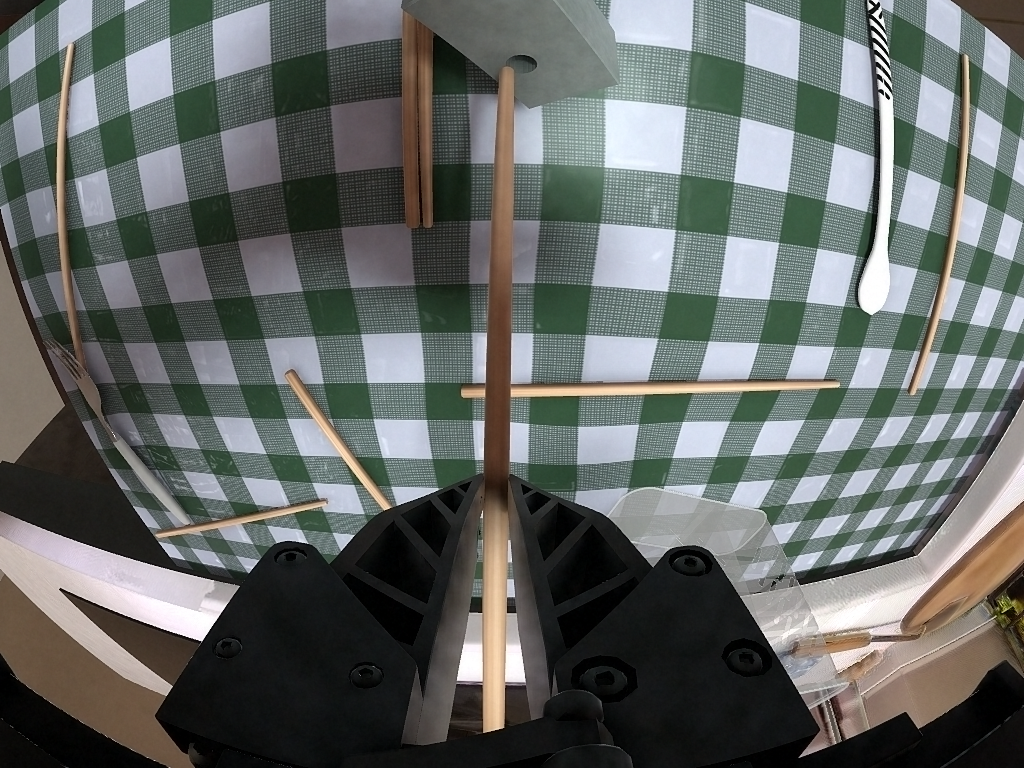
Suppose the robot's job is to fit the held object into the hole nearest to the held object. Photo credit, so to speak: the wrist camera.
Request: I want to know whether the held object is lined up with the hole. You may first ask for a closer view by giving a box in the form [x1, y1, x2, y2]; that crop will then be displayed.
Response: [450, 0, 570, 120]
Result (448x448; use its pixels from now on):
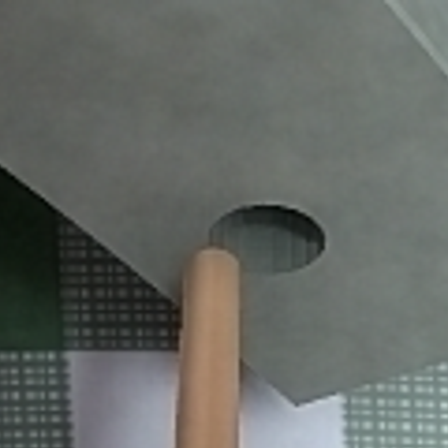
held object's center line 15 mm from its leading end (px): (208, 396)
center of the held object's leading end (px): (212, 257)
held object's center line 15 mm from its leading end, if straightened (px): (207, 399)
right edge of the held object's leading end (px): (240, 258)
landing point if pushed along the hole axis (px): (213, 237)

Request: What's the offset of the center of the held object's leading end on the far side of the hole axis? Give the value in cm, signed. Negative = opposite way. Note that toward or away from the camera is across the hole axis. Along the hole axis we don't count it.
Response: 0.0

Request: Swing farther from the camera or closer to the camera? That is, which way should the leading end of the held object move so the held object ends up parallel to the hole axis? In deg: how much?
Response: 2° closer
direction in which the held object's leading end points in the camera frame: [0.02, -1.00, 0.03]
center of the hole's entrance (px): (266, 240)
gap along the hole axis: 0.2 cm
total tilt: 2°
